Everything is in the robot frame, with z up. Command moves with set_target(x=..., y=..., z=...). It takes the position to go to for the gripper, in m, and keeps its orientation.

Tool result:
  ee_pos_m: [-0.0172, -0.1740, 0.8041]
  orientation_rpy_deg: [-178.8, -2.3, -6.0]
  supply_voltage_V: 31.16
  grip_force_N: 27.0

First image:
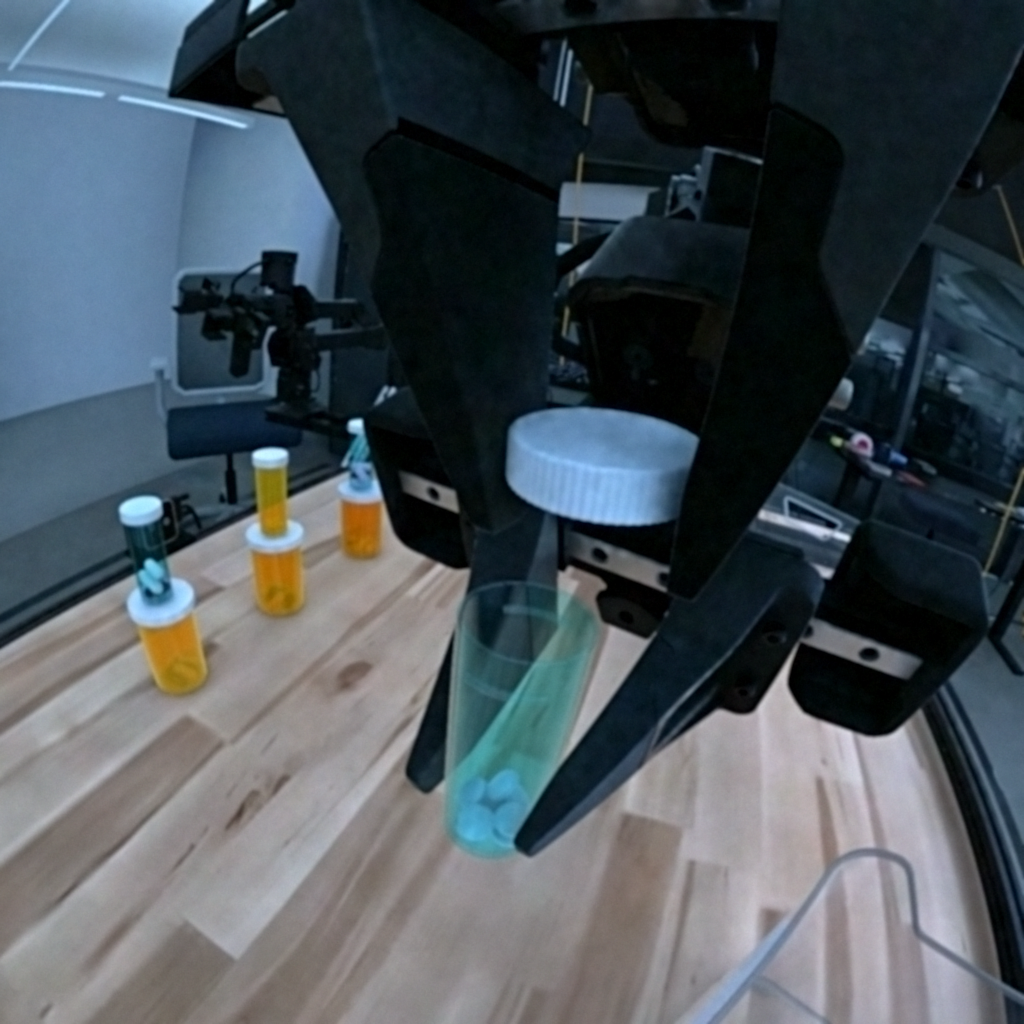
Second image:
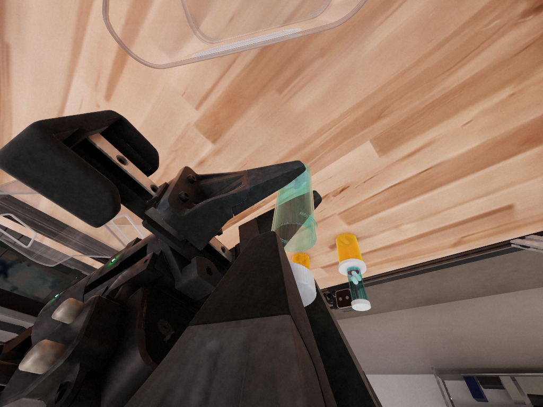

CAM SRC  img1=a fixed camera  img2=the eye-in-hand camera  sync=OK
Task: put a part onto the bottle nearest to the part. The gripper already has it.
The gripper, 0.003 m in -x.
set_target(x=-0.0202, y=-0.1740, z=0.8041)
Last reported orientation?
[-178.8, -2.3, -6.0]
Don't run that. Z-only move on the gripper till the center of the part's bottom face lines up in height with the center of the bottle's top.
set_target(x=-0.0172, y=-0.1740, z=0.7793)
